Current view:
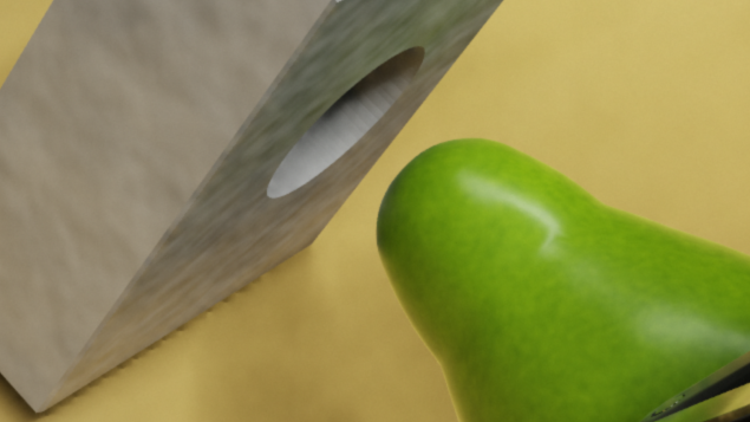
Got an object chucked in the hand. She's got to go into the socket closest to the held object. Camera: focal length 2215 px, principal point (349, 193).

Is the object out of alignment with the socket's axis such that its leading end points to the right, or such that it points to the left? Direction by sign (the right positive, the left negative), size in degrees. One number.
-1

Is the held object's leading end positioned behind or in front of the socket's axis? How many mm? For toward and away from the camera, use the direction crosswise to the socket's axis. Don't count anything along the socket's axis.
behind, 1 mm
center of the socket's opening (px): (346, 123)
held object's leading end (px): (408, 168)
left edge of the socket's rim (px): (268, 197)
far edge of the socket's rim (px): (361, 137)
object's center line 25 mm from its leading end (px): (514, 276)
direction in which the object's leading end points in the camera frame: [-0.69, -0.70, 0.19]
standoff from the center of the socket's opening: 13 mm
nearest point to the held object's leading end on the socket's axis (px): (398, 176)
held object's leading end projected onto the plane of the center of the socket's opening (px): (356, 114)
